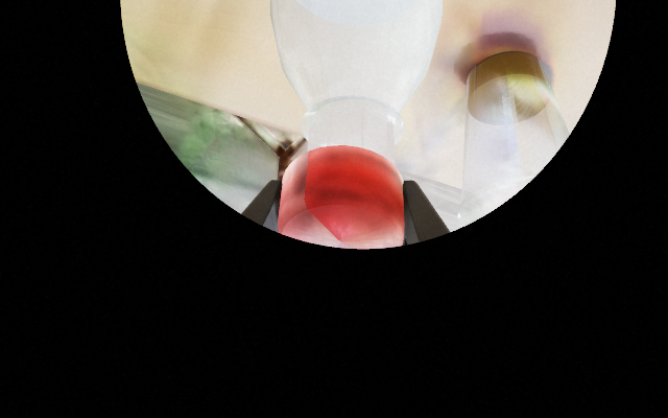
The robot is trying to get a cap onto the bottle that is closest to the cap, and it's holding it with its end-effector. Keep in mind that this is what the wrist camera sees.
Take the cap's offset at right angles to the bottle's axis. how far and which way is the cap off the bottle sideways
2.2 mm left
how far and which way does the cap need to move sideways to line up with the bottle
2.2 mm right
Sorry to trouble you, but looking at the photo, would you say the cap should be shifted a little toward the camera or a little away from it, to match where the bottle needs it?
away
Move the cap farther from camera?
Yes
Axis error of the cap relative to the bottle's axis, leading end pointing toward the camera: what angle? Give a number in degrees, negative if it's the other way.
-10
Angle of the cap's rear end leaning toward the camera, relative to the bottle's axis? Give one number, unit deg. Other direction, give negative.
+10
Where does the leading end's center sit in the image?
(342, 188)
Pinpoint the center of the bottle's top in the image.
(351, 170)
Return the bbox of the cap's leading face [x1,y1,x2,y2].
[282, 145, 403, 224]
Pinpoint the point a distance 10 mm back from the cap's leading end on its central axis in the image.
(342, 218)
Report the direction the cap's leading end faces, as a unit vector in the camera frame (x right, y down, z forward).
[0.03, -0.79, 0.61]
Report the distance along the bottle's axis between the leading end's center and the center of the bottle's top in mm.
14.2 mm
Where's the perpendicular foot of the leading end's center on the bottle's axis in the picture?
(350, 212)
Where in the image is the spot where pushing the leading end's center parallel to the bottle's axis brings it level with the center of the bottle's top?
(344, 144)
